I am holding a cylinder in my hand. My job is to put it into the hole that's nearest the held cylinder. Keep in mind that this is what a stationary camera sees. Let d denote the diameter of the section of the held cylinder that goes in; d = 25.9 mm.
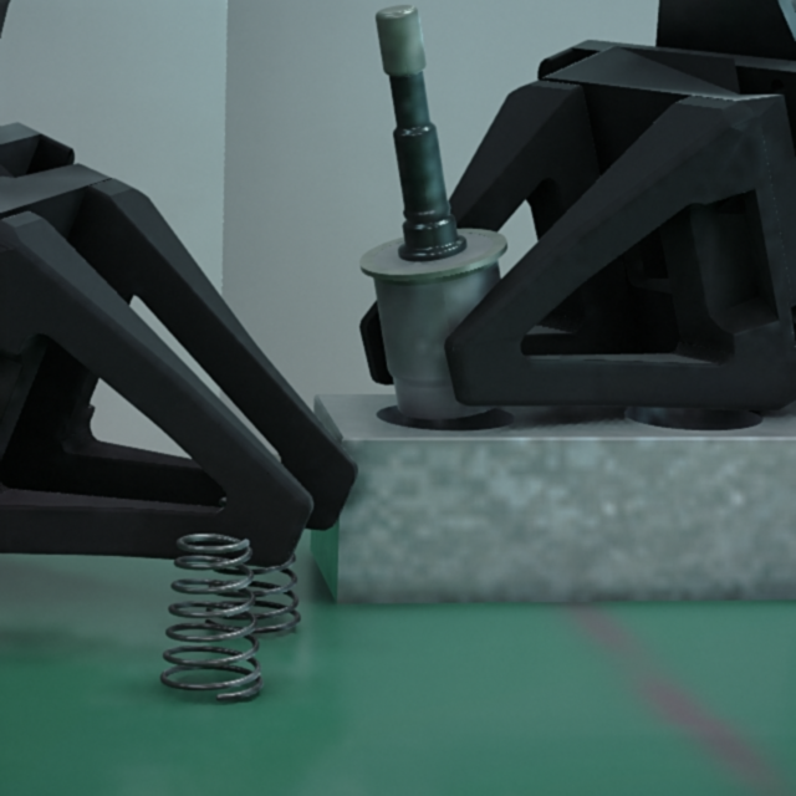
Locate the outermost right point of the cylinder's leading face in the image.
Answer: (513, 392)
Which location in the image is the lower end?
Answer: (455, 399)
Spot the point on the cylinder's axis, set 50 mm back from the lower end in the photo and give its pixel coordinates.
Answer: (420, 169)
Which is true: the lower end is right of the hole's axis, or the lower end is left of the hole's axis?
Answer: Right
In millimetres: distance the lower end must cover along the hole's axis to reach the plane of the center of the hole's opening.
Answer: 3.3 mm
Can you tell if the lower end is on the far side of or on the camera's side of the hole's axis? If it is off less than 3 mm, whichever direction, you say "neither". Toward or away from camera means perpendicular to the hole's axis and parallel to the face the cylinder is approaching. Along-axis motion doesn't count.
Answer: neither
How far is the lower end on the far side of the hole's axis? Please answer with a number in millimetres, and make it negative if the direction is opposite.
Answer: 1.5
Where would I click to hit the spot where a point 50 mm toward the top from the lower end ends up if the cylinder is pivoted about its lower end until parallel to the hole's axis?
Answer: (464, 161)
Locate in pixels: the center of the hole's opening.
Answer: (446, 416)
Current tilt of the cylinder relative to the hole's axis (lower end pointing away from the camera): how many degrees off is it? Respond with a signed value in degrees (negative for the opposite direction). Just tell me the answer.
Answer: 8
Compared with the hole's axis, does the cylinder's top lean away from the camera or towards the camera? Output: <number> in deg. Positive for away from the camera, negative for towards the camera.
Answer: -8
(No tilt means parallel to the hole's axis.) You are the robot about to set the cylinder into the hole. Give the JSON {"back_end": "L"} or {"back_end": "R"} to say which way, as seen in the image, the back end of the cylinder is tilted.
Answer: {"back_end": "L"}
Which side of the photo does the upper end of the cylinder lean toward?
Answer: The left.
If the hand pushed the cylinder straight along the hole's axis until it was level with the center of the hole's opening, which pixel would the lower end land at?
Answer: (455, 415)
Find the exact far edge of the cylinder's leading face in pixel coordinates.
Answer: (454, 381)
